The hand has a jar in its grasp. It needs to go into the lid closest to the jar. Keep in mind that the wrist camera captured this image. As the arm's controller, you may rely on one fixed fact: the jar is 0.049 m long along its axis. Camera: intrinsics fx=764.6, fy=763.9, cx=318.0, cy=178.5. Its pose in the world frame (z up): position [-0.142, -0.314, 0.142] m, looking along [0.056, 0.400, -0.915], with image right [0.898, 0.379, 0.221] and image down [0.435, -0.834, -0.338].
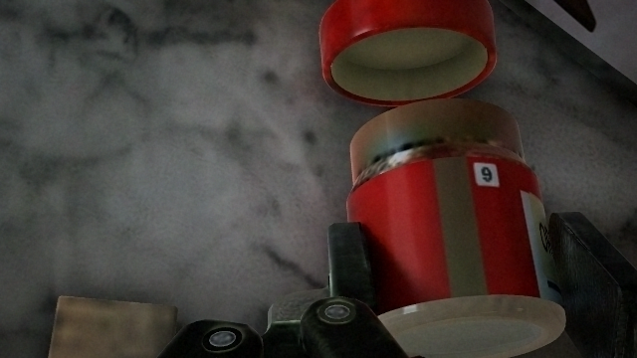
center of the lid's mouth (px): (408, 69)
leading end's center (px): (433, 142)
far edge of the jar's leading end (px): (436, 178)
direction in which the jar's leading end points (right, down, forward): [-0.06, -0.90, 0.44]
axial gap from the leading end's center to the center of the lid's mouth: 21 mm
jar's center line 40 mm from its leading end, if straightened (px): (449, 308)
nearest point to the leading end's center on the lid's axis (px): (415, 145)
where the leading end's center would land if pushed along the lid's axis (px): (426, 66)
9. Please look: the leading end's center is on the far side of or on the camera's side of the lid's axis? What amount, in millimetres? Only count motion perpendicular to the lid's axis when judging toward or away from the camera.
camera's side, 1 mm
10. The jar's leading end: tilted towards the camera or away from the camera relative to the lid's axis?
away
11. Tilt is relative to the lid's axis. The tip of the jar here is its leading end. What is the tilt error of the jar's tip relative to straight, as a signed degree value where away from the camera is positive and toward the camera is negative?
+6°
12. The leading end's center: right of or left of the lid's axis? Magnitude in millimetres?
right, 4 mm
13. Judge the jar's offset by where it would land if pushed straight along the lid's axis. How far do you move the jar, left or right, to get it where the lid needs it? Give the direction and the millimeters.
4 mm left
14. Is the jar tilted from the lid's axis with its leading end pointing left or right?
left
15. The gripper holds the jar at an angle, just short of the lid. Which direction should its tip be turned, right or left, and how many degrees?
Right, 2 degrees
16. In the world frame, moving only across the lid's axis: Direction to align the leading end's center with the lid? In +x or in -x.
-x
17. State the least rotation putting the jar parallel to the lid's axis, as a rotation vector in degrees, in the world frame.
[5, 3, 0]
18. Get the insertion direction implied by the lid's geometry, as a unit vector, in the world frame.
[-0.43, 0.90, 0.00]
